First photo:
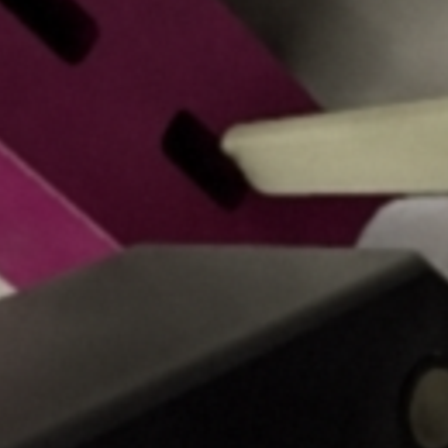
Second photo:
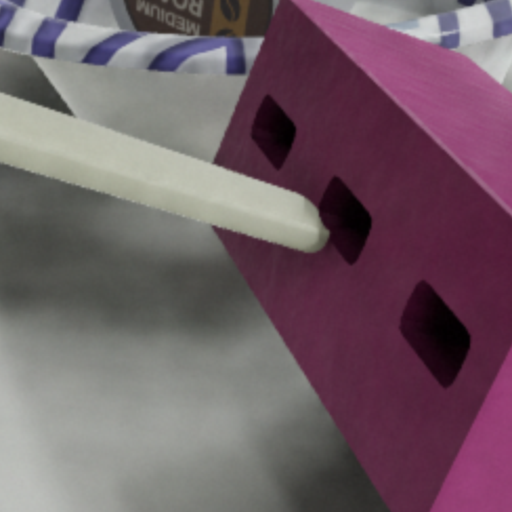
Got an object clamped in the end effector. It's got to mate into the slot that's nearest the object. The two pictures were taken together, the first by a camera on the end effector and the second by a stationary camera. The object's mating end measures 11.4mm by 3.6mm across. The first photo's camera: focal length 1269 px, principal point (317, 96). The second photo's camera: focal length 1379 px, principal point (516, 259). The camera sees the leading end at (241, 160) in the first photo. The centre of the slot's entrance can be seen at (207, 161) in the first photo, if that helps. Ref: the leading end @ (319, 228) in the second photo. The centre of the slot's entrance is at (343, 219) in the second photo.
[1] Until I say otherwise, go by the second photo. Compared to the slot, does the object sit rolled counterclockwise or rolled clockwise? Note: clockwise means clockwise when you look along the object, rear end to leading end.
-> Clockwise
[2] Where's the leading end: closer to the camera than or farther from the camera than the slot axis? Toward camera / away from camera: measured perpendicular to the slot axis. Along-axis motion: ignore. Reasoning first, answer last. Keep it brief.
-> The second photo: leading end at (319, 228), slot at (343, 219)
The first photo: leading end at (241, 160), slot at (207, 161)
Let g be the gap along the axis, d the offset away from the second photo's camera, and s the offset downward in the second photo
s ≈ 1.8 mm
In the second photo it looks 2.7 mm out along the axis: 0.88 g + 0.47 d = 2.7
In the first photo it looks 0.6 mm across the axis (down is positive): 0.44 d - 0.9 s = 0.6
Solving: g = 0.4 mm, d = 5.0 mm
Answer: Farther
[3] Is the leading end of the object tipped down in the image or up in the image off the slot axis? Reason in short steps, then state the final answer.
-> Leading end at (319, 228)
30 mm back along its center line: (97, 157)
If it were straight, that would be at (96, 171)
The difference has a component of 14.1 px up in the image
At about 8.55 px/mm, that's 14.1 / 8.55 = 1.6 mm
Its rear end leans asin(1.6 / 30) = 3° that way, so its leading end points down in the image
Answer: Down
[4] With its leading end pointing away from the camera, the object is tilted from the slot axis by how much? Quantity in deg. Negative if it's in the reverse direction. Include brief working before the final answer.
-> If it were straight, the object would be seen about 63° from end-on
It's seen about 64° from end-on
Its rear end leans 64 - 63 = 1° farther from the camera, so its leading end points closer to the camera
Answer: -1
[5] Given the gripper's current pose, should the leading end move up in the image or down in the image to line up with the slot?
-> Up
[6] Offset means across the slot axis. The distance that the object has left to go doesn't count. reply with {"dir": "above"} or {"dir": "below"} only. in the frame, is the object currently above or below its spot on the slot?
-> {"dir": "below"}
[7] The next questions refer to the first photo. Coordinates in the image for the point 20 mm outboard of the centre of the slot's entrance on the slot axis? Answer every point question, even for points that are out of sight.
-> (314, 143)
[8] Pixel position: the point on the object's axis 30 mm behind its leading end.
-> (414, 148)
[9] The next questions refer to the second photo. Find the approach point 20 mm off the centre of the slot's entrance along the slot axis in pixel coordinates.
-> (197, 181)
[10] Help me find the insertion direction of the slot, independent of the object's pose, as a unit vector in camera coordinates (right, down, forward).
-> [0.79, 0.21, 0.58]
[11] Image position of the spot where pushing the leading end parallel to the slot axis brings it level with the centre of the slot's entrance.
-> (321, 228)
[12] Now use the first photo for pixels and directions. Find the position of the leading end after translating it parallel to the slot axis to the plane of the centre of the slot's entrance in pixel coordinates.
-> (240, 160)
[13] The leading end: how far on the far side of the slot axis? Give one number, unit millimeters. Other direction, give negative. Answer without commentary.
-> 5.4
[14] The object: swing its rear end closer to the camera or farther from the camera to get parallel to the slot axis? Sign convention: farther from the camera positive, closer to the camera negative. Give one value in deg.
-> 0
